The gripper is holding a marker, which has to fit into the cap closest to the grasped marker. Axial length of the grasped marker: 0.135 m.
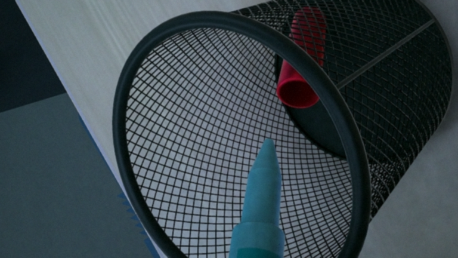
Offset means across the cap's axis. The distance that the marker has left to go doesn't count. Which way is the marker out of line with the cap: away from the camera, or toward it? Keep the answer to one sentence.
It is out of line toward the camera.
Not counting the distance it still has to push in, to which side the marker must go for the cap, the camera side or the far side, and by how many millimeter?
To the far side, 2.7 mm.
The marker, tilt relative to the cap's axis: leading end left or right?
left
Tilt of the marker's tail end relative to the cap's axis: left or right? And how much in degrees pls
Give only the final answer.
right, 4°
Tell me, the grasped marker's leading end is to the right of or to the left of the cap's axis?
left
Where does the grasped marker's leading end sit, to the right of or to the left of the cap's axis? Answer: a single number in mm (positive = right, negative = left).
-7.3
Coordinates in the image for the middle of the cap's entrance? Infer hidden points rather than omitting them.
[298, 94]
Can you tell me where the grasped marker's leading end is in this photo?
[269, 140]
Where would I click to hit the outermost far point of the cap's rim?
[295, 106]
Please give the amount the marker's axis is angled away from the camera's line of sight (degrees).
54°
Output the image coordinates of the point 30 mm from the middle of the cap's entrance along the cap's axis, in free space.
[287, 158]
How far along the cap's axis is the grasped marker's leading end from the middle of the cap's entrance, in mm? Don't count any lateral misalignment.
26.0 mm
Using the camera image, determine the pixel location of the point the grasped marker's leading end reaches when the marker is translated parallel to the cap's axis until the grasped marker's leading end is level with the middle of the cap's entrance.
[279, 85]
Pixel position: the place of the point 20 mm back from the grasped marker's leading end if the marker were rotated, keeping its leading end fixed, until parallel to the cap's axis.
[259, 189]
